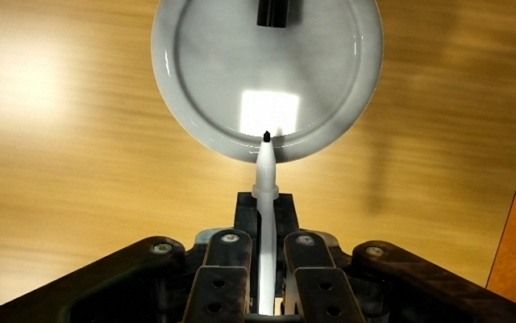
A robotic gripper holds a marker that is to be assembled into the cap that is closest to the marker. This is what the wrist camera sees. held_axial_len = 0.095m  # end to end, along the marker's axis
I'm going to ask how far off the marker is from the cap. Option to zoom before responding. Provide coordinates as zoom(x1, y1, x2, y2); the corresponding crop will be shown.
zoom(170, 0, 400, 230)
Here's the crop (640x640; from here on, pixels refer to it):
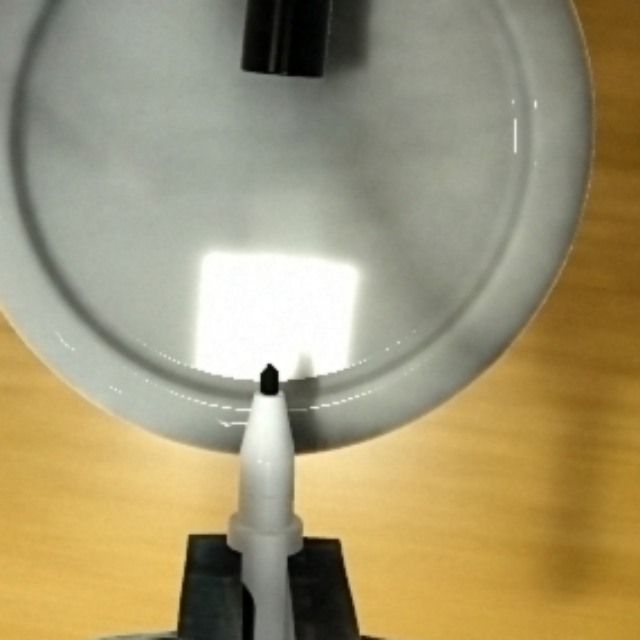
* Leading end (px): (270, 361)
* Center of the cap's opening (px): (282, 74)
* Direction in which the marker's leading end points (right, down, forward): [0.02, -0.95, -0.32]
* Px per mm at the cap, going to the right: 8.6
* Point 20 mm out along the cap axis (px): (266, 246)

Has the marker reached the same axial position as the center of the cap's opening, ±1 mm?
No
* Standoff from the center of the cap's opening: 34.1 mm
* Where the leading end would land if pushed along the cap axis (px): (296, 76)
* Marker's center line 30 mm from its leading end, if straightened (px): (249, 585)

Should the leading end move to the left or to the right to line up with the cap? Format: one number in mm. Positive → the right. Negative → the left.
-1.7

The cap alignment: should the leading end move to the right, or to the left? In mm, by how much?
Left, 1.7 mm

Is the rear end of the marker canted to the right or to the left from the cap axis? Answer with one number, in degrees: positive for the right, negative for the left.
+4

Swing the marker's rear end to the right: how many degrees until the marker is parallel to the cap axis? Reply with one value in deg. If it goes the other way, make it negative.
-4
